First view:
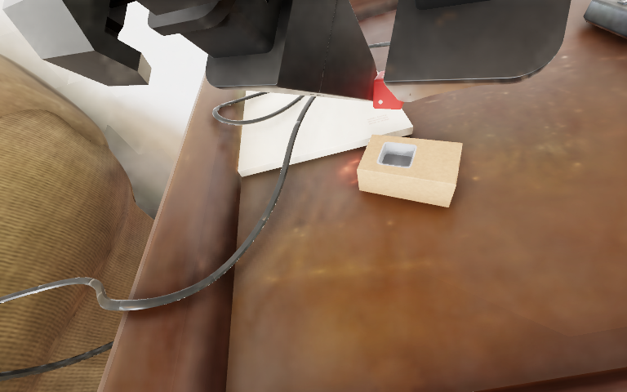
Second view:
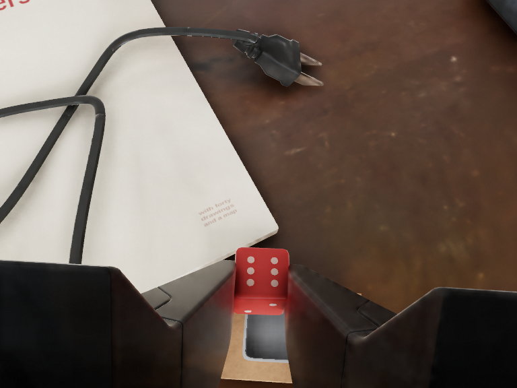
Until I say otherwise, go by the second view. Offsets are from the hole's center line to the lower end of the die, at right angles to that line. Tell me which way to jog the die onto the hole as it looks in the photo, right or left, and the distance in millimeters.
Right, 5.9 millimeters
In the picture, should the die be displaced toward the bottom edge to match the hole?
Yes
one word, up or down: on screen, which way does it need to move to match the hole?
down
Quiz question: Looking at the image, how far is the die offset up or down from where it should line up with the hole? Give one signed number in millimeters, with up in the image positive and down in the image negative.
+9.4 mm
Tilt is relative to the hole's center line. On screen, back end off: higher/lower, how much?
Higher, 11°
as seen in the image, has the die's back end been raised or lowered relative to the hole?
it's been raised.
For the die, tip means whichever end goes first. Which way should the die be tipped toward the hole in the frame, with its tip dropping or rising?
rising
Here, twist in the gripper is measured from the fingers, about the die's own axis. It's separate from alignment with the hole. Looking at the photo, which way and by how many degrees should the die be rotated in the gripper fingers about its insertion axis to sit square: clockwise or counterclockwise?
clockwise, 2°
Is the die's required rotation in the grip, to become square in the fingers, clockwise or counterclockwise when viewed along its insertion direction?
Clockwise
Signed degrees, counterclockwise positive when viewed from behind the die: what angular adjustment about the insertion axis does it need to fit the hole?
-2
